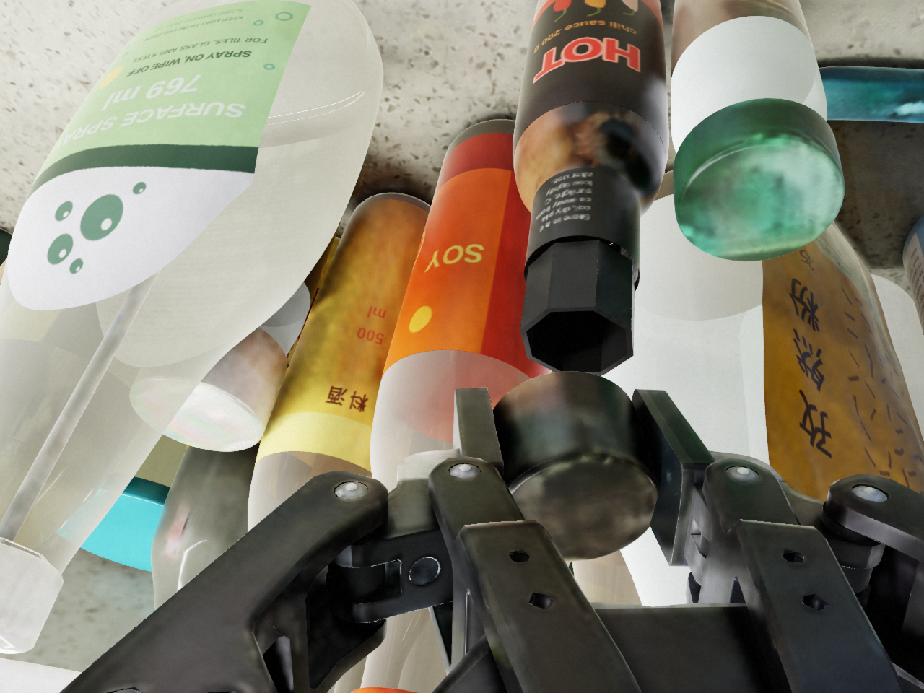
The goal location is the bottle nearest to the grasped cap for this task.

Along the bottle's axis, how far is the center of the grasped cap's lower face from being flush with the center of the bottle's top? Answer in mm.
23.7 mm

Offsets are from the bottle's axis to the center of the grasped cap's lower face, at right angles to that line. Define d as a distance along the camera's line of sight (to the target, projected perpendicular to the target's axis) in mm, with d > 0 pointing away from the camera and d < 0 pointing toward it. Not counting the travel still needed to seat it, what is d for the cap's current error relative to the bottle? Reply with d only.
1.3

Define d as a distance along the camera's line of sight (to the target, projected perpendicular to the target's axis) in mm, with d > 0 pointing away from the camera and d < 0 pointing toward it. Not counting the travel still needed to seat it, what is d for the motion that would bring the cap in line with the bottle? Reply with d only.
-1.3

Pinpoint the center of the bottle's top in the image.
[576, 342]

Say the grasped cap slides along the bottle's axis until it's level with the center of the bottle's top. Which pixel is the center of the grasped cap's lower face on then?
[567, 345]

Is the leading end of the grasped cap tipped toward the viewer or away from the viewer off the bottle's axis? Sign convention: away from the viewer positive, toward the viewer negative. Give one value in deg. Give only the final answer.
+13

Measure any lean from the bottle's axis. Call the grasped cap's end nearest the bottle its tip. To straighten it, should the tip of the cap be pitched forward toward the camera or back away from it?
The tip should be pitched forward toward the camera.

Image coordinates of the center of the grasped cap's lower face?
[561, 427]

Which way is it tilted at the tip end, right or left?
left

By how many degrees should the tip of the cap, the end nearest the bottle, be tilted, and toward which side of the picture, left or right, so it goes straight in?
11° to the right

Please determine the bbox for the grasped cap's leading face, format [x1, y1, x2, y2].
[487, 370, 636, 477]
